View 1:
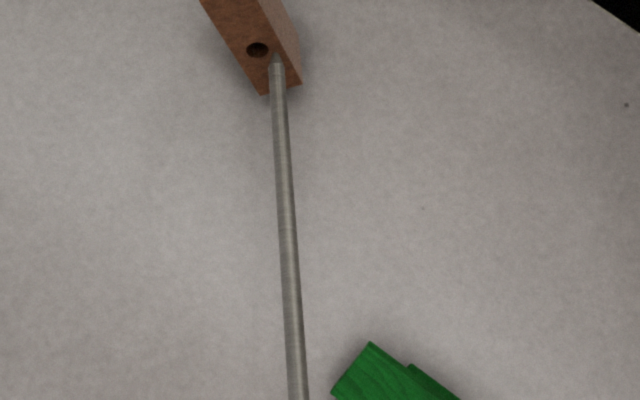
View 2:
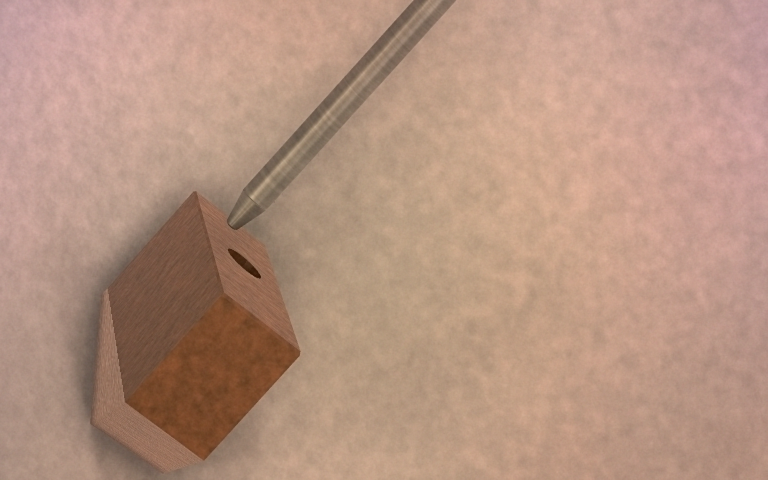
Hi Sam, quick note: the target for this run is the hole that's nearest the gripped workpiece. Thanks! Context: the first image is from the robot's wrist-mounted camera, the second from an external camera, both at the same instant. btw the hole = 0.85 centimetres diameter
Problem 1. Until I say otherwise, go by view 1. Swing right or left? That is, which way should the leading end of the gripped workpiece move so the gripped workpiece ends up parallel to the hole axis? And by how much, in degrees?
0°
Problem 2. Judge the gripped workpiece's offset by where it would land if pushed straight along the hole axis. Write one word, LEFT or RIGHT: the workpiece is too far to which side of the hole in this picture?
RIGHT
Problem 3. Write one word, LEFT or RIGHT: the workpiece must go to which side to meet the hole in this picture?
LEFT
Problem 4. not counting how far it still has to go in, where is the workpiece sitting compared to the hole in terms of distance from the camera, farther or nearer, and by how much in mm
nearer, 2 mm
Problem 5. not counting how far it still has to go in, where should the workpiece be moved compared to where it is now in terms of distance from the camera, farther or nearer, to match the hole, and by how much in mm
farther, 2 mm
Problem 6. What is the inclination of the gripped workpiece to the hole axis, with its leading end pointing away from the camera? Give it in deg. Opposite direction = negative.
1
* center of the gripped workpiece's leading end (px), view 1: (275, 54)
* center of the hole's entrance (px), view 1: (257, 50)
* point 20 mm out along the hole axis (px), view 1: (259, 91)
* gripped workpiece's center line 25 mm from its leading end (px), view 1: (279, 106)
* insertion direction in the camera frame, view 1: [-0.09, -0.86, 0.50]
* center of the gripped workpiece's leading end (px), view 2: (231, 226)
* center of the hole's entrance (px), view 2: (244, 263)
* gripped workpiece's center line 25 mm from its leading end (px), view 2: (317, 130)
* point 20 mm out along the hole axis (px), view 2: (313, 187)
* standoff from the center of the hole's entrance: 4 mm
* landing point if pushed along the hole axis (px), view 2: (217, 241)
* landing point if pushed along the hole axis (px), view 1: (274, 45)
